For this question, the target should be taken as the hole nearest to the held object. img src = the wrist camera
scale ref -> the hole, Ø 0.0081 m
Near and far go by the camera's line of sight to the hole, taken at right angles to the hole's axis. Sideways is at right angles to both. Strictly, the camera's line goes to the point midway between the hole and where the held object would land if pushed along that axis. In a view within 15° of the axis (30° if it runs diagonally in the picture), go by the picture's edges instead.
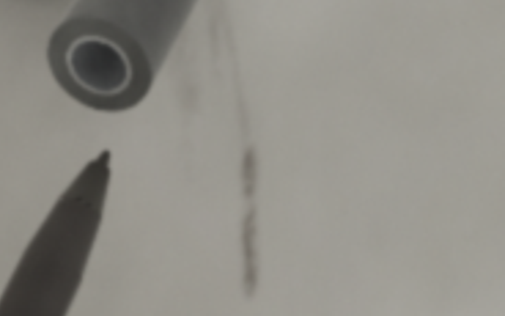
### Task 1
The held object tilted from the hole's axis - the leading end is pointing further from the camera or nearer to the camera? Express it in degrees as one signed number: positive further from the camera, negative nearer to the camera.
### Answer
-10

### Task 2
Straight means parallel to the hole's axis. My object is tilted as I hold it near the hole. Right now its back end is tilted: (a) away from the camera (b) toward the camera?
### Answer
a

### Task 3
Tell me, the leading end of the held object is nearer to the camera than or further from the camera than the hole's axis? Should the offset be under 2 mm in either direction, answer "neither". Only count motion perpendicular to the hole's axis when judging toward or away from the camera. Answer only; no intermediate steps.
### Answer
Further

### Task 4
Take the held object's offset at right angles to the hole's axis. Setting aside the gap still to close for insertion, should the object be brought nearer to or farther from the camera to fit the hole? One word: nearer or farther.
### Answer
nearer

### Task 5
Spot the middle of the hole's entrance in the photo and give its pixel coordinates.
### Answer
[98, 66]

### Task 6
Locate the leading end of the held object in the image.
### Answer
[107, 150]

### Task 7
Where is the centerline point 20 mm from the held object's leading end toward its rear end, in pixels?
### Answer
[56, 258]

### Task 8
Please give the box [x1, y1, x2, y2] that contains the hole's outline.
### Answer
[71, 40, 126, 90]

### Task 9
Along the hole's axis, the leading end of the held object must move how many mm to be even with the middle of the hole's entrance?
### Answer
3 mm

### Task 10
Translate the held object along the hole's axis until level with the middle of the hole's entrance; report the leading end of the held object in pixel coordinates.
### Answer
[114, 139]
